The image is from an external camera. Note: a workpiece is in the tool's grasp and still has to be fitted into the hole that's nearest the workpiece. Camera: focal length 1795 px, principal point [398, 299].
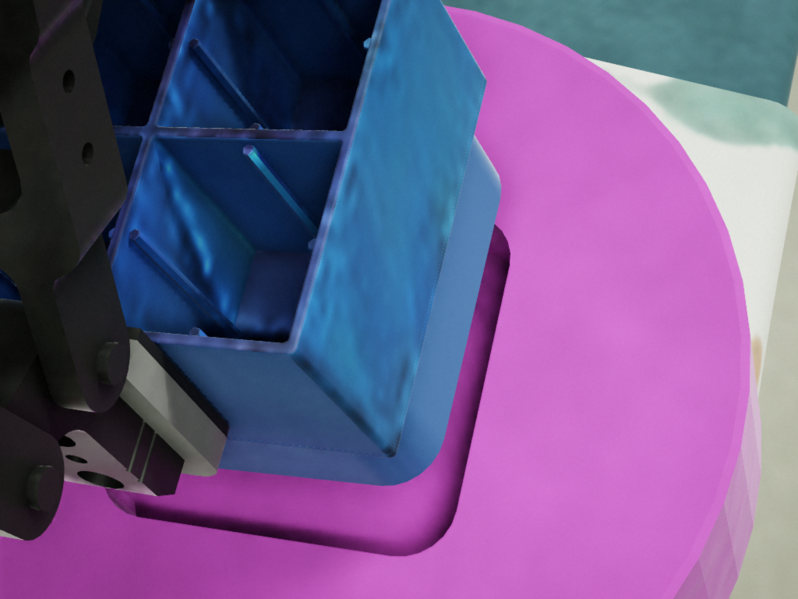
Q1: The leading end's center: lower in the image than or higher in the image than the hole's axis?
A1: higher
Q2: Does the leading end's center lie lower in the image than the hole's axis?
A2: no
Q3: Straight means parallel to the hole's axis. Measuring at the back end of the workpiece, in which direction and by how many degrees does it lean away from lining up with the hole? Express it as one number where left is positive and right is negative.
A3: +8°
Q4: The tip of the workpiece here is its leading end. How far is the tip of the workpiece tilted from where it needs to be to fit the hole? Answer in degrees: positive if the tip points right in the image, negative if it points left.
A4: +8°
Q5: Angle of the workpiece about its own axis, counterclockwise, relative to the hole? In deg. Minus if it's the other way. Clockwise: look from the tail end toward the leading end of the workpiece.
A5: -1
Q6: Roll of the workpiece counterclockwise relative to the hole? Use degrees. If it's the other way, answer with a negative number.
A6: -1
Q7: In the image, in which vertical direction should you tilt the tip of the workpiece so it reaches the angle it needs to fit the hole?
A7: Up
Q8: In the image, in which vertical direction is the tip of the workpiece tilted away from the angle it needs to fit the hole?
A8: Down
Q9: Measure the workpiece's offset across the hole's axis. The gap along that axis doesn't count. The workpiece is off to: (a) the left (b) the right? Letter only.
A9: b
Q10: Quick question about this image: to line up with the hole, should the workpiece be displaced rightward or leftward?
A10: It should be displaced leftward.
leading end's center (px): [307, 306]
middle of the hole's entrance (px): [306, 362]
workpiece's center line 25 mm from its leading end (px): [241, 233]
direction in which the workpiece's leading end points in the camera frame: [0.35, 0.44, 0.83]
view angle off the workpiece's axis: 36°
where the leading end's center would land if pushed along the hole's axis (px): [320, 327]
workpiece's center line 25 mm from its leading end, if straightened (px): [262, 235]
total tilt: 8°
